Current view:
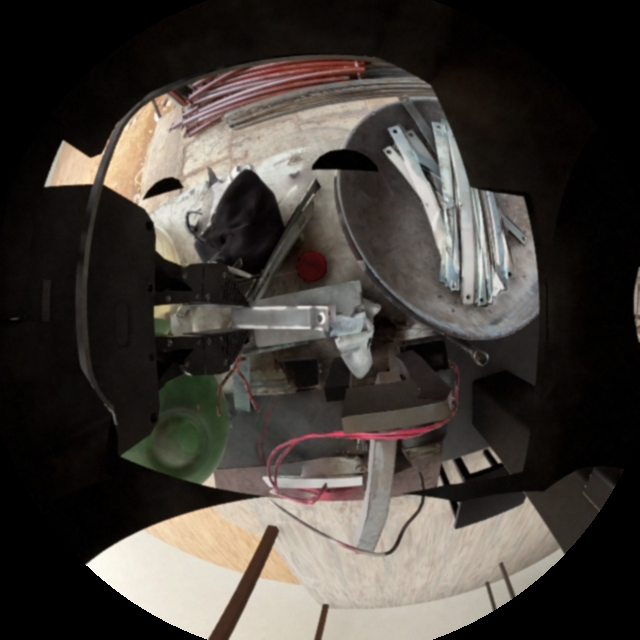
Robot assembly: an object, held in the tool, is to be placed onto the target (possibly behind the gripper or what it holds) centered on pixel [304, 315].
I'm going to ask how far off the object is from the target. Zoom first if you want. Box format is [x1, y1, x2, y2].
[140, 200, 420, 480]
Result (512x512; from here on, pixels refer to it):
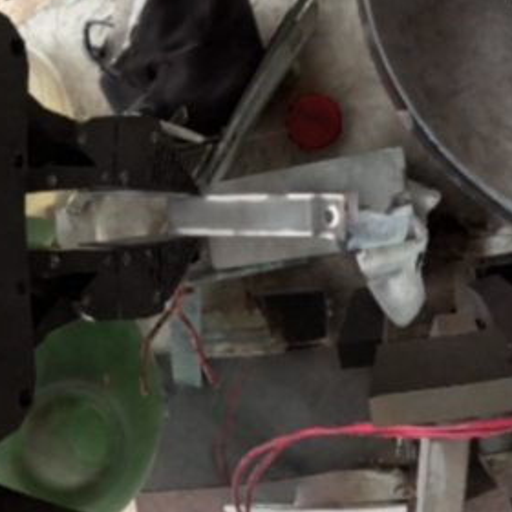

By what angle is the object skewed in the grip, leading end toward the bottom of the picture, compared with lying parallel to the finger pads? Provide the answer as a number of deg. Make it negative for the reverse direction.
-4

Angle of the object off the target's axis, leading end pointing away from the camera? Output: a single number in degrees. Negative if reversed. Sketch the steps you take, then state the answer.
Leading end at (276, 207)
50 mm back along its center line: (259, 214)
If it were straight, that would be at (244, 213)
The difference has a component of 14.1 px nearer to the camera
At about 2.03 px/mm, that's 14.1 / 2.03 = 6.9 mm
Its back end leans asin(6.9 / 50) = 8° that way, so its leading end points further from the camera
Answer: 8

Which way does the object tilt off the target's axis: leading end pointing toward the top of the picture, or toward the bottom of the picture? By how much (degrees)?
up, 2 deg

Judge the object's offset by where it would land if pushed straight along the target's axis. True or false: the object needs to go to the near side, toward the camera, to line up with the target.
True

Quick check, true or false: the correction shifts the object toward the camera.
True

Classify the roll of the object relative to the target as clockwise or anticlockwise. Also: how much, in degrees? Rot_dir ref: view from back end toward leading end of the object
clockwise, 9 deg

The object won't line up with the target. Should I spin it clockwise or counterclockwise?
Spin it 9° counterclockwise.

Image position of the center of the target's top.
(301, 211)

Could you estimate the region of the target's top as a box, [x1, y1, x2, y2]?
[198, 145, 418, 270]

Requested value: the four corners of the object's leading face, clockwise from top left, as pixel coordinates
(198, 193), (357, 190), (358, 222), (199, 224)

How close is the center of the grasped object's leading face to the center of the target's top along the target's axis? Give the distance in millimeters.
Unclear when looking along the axis: probably 0 to 17 mm. A look from the side would help.

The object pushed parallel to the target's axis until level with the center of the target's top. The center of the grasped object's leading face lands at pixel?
(280, 206)
